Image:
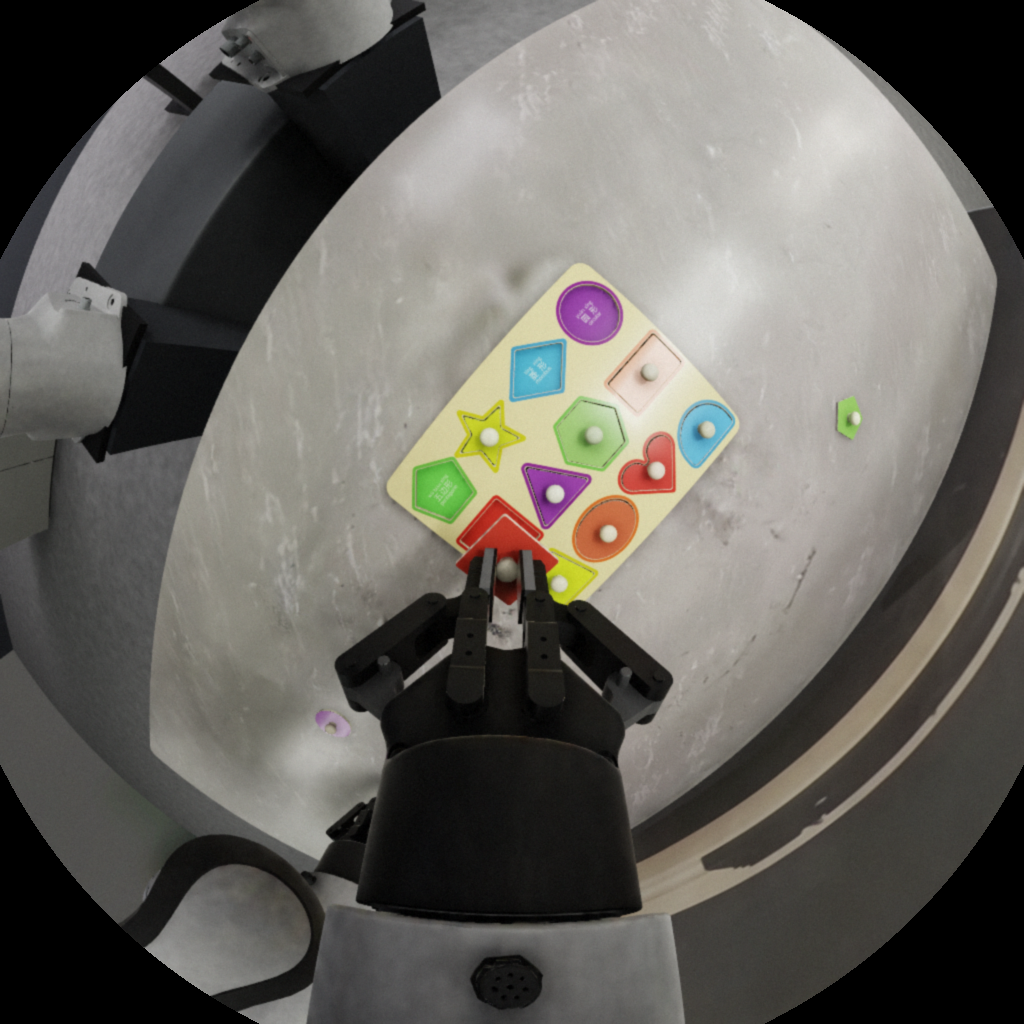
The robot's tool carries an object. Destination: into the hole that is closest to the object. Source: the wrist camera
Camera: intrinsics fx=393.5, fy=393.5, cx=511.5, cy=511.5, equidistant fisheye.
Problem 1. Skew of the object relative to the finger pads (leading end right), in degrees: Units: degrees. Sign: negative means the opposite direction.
0
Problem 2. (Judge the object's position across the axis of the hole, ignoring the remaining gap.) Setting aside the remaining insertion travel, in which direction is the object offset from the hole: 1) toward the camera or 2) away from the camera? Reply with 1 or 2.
1
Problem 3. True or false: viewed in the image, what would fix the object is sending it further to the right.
False
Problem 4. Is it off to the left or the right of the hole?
right
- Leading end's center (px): [507, 560]
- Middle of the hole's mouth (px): [499, 538]
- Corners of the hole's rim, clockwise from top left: [496, 498], [540, 534], [503, 575], [459, 541]
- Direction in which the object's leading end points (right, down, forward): [0.00, -0.39, 0.92]
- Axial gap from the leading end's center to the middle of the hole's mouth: 71.3 mm
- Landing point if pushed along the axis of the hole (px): [506, 523]
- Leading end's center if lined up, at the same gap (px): [497, 579]
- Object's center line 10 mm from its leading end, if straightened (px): [507, 567]
